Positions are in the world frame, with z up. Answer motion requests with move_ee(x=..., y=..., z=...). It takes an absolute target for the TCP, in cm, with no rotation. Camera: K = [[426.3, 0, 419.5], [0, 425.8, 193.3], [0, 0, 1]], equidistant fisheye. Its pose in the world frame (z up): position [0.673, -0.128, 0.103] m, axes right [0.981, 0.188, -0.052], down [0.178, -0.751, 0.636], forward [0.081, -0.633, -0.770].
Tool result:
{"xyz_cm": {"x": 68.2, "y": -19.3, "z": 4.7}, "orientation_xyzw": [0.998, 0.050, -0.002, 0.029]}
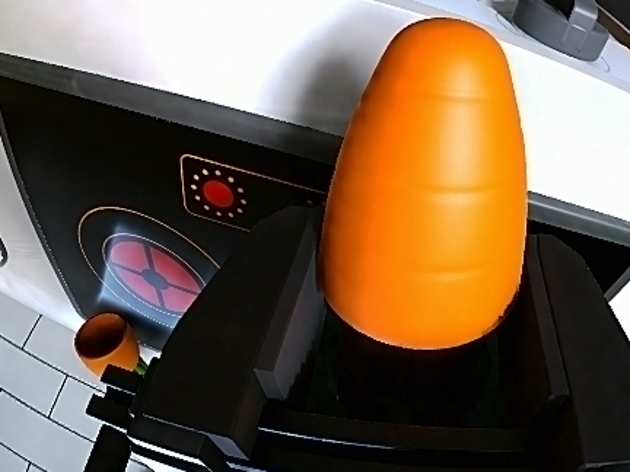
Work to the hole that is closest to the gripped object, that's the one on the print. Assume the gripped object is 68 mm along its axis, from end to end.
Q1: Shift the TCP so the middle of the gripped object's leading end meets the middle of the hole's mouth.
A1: move_ee(x=68.3, y=-19.7, z=5.0)
